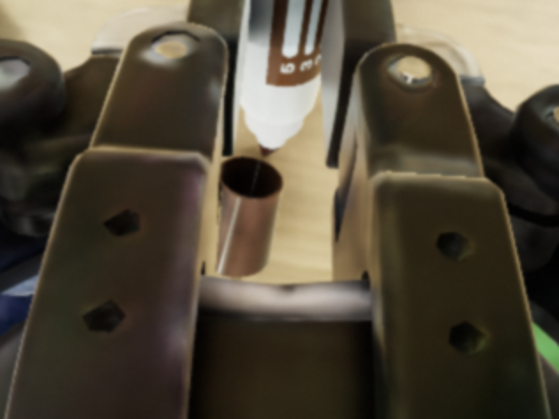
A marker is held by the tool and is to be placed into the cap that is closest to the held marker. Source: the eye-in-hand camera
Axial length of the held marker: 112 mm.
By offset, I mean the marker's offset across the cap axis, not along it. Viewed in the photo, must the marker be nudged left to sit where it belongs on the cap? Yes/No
Yes
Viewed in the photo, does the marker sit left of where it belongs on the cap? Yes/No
No
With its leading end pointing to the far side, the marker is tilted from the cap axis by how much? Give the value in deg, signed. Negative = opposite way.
18
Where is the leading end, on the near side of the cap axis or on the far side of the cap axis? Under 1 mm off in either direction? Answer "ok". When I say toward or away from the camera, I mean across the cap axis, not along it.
Far side
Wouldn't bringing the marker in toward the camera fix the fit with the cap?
Yes
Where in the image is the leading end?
(271, 152)
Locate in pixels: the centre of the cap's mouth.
(250, 176)
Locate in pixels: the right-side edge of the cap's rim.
(280, 184)
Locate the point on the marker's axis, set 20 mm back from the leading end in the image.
(278, 95)
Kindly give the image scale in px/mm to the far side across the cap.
2.8
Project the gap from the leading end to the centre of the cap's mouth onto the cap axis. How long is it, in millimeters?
4.6 mm
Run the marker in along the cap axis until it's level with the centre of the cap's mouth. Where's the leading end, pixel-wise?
(266, 168)
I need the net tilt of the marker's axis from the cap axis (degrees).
19°
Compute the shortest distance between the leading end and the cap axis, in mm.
5.5 mm
